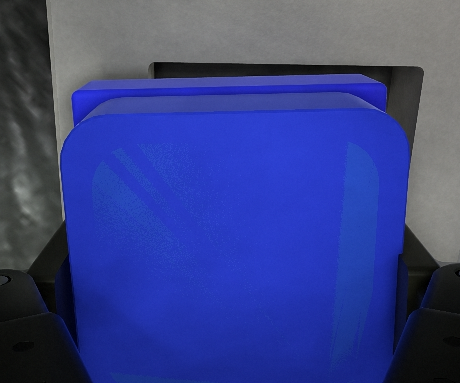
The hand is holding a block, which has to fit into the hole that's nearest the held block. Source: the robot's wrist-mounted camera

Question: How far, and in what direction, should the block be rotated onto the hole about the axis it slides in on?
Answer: 2 degrees clockwise

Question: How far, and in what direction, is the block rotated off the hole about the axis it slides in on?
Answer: 2 degrees counterclockwise

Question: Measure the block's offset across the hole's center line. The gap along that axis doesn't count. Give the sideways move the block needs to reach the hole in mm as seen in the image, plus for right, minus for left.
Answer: +13.0 mm

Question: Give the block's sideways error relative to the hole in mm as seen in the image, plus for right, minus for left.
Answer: -13.0 mm

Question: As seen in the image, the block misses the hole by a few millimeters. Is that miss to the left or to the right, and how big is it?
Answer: To the left, 13.0 mm

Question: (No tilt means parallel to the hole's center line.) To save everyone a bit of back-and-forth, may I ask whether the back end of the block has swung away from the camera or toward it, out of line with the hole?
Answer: Toward
